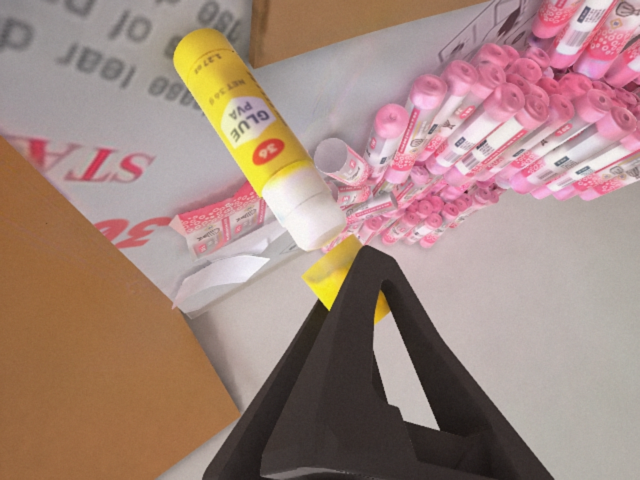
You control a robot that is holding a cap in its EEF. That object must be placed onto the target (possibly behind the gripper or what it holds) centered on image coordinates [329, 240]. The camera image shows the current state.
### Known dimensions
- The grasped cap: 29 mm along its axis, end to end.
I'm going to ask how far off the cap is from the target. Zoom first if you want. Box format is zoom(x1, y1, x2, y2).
zoom(240, 190, 390, 340)
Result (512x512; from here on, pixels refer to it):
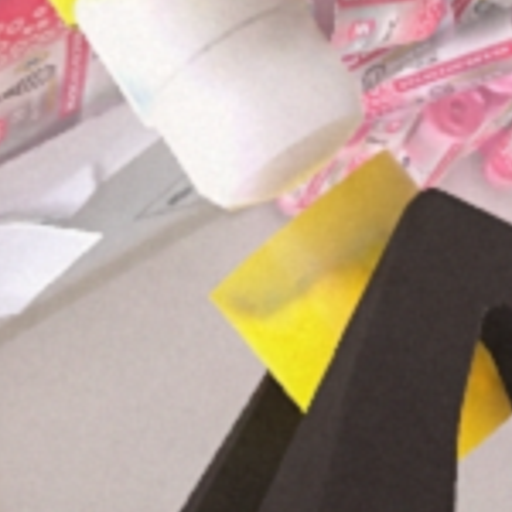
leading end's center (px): x=298, y=222
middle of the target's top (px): x=304, y=173
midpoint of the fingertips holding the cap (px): x=402, y=282
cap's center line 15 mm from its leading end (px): x=385, y=326
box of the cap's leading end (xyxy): [210, 148, 386, 296]
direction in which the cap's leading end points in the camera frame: [-0.64, -0.76, 0.10]
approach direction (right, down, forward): [-0.55, -0.81, 0.19]
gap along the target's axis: 0.3 cm
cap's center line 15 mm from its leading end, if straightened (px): x=375, y=334
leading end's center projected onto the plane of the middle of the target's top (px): x=282, y=198
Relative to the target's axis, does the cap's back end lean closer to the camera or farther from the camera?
farther
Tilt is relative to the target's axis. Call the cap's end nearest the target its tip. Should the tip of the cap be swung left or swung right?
It should be swung right.
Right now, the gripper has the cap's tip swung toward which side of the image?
Left
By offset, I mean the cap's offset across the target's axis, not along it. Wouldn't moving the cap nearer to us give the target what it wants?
Yes
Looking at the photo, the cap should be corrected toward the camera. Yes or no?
Yes
